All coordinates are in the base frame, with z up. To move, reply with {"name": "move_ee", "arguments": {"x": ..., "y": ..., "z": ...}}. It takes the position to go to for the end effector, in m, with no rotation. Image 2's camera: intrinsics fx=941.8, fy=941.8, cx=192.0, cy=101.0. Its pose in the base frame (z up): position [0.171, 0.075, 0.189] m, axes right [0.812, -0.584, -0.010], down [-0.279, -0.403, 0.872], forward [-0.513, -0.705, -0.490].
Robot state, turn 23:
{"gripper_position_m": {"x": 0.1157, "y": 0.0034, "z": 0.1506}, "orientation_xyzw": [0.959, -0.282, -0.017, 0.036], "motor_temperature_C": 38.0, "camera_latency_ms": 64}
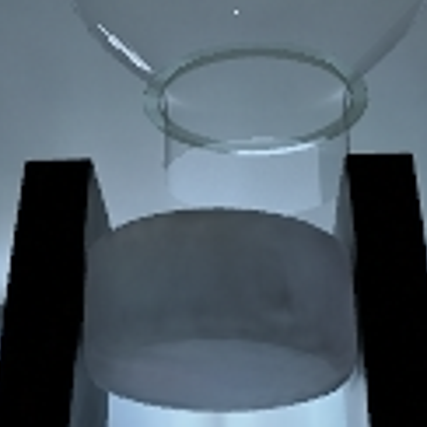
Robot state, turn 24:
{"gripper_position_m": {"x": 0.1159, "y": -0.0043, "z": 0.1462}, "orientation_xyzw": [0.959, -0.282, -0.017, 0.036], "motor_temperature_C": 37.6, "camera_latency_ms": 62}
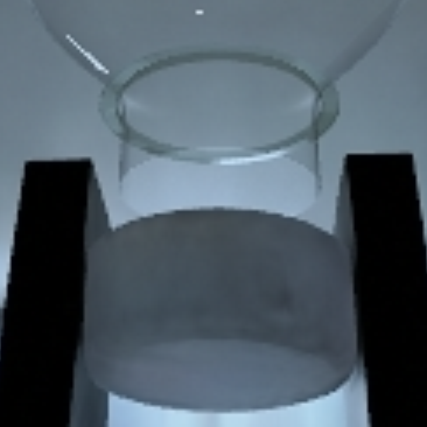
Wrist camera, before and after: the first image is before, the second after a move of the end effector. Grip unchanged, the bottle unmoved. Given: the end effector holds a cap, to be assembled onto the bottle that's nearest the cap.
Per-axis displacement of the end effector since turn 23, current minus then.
{"x": 0.0002, "y": -0.0077, "z": -0.0044}
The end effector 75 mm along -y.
{"name": "move_ee", "arguments": {"x": 0.1159, "y": -0.0793, "z": 0.1462}}
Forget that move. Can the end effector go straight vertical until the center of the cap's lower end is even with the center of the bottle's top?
{"name": "move_ee", "arguments": {"x": 0.1159, "y": -0.0043, "z": 0.1368}}
